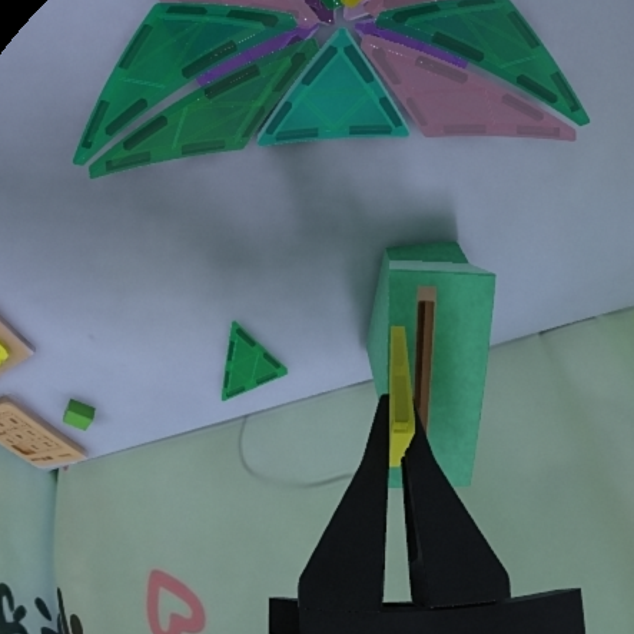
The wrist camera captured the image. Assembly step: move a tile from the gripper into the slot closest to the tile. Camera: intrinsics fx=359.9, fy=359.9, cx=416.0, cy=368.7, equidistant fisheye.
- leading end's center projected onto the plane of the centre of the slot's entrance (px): x=395, y=390
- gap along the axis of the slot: 12.3 mm
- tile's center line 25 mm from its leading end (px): x=396, y=434
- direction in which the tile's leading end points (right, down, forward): [-0.06, -0.42, 0.90]

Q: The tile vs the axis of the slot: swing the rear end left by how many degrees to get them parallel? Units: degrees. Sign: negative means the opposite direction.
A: -1
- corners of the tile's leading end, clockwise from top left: x=391, y=325, x=404, y=326, x=399, y=463, x=388, y=462
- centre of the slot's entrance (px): x=422, y=377
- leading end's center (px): x=395, y=401

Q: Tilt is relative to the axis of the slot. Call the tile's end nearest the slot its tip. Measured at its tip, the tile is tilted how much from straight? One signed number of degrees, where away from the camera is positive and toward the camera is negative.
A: -3°

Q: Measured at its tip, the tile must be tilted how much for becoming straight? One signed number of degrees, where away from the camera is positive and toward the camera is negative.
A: +3°
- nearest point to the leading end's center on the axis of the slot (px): x=425, y=388
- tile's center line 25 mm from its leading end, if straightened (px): x=396, y=430

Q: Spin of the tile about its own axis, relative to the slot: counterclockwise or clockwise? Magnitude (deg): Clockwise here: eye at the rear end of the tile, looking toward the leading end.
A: 0°

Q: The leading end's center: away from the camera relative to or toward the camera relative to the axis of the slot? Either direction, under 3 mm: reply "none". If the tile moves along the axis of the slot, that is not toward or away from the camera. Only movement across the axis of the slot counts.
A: away

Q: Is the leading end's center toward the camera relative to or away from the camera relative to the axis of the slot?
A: away

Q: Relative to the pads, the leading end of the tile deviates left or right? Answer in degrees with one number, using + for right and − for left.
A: 1
